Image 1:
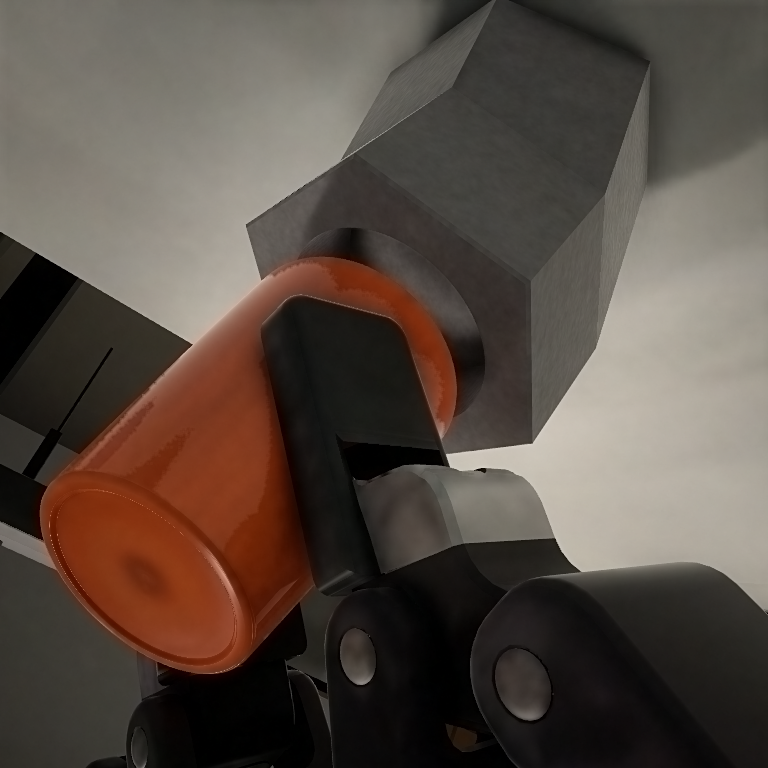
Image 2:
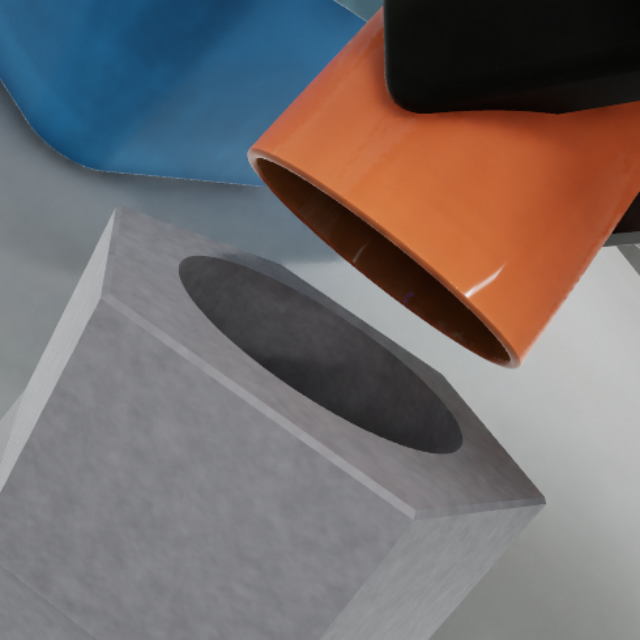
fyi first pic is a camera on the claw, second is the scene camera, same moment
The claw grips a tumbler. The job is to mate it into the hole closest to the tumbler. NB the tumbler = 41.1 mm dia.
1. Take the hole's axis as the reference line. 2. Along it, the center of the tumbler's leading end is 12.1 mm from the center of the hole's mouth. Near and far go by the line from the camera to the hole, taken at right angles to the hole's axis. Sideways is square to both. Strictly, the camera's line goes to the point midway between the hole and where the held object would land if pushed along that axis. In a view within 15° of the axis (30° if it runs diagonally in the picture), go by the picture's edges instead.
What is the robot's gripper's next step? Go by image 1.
Tilt the tumbler's tail end 14 deg farther from the camera, pivoting on its leading end. Then guide it straight in.
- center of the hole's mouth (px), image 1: (382, 332)
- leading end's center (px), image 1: (344, 369)
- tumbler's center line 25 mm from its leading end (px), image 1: (267, 449)
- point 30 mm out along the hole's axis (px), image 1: (278, 434)
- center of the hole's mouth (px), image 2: (325, 345)
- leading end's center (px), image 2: (378, 265)
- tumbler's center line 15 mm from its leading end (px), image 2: (456, 167)
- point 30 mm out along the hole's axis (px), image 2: (466, 132)
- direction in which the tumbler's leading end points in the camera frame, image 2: [-0.62, 0.78, 0.09]
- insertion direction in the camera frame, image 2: [-0.52, 0.80, 0.31]
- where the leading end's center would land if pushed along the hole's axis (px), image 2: (325, 345)
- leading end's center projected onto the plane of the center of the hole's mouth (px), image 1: (382, 331)
